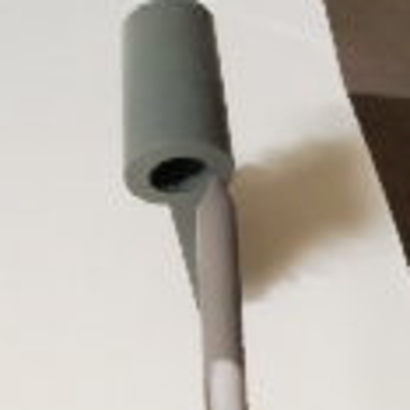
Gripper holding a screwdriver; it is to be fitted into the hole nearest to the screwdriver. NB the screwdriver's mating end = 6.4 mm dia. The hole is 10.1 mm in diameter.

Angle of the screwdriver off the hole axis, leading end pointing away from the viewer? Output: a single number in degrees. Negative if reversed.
0
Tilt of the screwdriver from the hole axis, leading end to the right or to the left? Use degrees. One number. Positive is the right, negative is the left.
3
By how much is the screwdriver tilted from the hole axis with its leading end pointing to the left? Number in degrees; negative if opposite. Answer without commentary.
-3
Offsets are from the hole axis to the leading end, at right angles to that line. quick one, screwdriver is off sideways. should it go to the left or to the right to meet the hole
to the left
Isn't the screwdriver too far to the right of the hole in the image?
Yes
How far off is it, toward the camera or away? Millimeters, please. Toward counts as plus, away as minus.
-1.8 mm
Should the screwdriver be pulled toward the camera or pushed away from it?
pulled
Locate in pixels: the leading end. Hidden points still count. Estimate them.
(215, 178)
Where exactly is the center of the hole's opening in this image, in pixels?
(179, 175)
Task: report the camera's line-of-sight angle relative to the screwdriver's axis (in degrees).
49 degrees
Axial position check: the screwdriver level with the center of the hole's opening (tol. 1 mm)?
yes
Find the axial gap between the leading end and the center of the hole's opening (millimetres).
0.1 mm
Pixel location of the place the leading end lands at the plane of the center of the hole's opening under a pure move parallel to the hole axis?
(215, 177)
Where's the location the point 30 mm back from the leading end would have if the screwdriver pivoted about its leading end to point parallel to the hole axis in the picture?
(232, 315)
